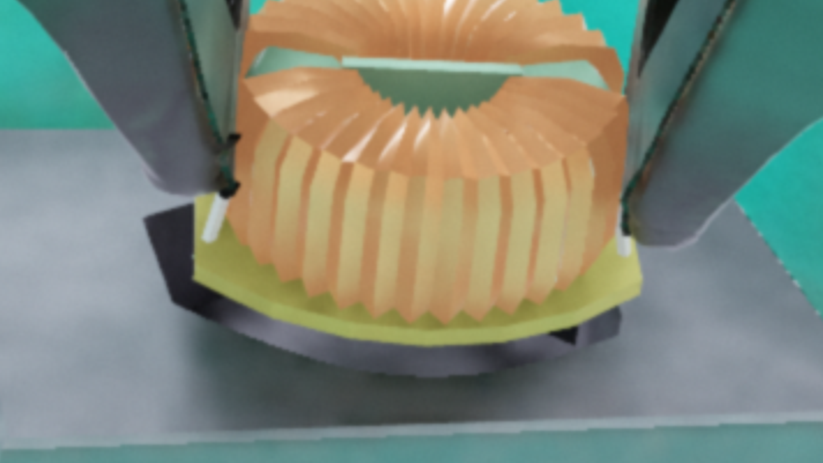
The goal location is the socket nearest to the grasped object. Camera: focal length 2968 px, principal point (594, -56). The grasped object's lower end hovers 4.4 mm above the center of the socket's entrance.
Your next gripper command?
Tilt the grasped object's top 9° further from the camera, pivoting on its lower end. Shift the grasped object 1 mm to the left and 2 mm further from the camera. Then guide it straight in.
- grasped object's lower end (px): (407, 233)
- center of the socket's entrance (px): (392, 270)
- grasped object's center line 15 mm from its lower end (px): (426, 66)
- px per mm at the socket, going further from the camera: 6.2
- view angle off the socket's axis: 62°
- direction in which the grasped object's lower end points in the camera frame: [-0.12, 0.86, 0.50]
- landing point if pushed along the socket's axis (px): (400, 285)
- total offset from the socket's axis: 2 mm
